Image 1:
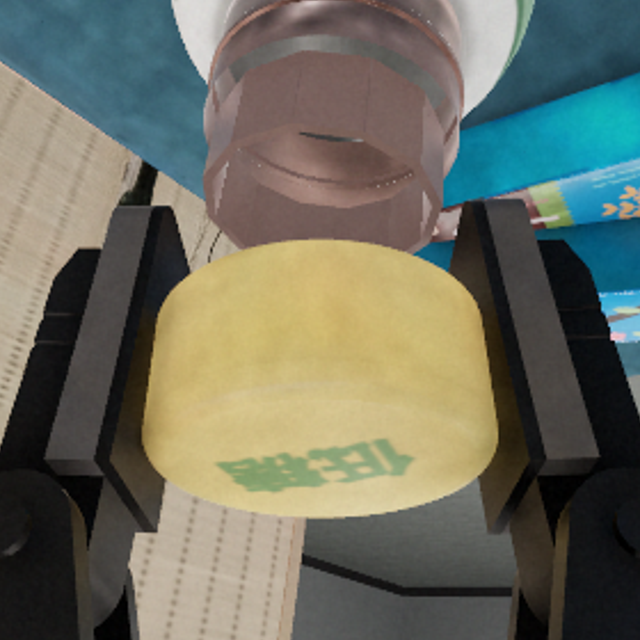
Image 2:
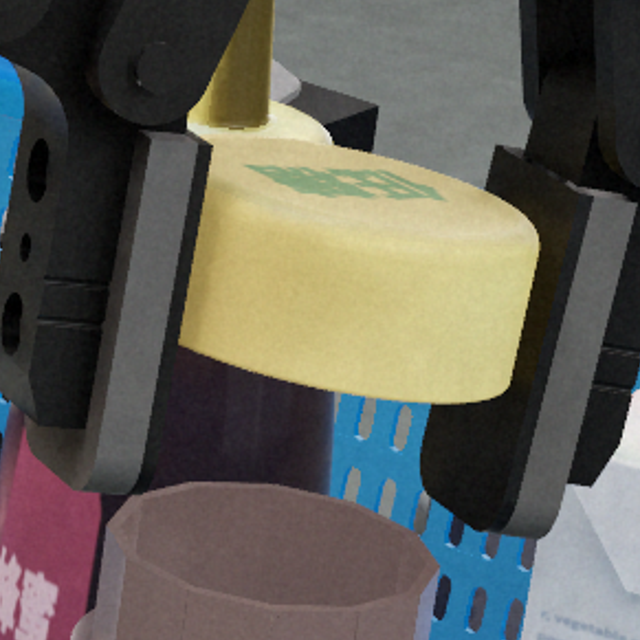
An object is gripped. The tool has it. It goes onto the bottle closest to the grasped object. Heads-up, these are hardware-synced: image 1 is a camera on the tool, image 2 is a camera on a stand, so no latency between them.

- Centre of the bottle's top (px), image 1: [319, 211]
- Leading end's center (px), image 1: [318, 341]
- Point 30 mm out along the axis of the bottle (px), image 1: [293, 403]
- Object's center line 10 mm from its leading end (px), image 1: [318, 412]
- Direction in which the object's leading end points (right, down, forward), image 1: [0.01, -0.83, 0.55]
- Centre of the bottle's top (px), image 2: [273, 545]
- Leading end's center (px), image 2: [316, 341]
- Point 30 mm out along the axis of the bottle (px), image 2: [313, 274]
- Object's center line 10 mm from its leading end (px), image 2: [337, 249]
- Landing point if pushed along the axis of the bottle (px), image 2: [287, 538]
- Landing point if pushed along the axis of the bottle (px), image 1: [334, 204]
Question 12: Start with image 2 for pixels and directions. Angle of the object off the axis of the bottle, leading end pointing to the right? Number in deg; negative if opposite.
-4
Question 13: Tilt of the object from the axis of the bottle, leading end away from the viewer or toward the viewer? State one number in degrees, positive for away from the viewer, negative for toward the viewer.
-7
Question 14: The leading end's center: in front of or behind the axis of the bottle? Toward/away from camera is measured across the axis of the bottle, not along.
Behind
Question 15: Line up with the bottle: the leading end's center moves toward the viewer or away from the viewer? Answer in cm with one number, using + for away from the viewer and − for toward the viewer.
-0.25
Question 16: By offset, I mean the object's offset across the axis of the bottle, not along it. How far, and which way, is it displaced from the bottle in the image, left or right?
1.3 mm right
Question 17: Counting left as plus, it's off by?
-1.3 mm
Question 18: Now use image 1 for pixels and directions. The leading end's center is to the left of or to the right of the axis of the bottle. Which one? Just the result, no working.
Right
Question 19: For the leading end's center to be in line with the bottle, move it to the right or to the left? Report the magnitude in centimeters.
0.20 cm left
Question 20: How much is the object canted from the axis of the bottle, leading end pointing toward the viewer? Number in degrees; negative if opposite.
-5
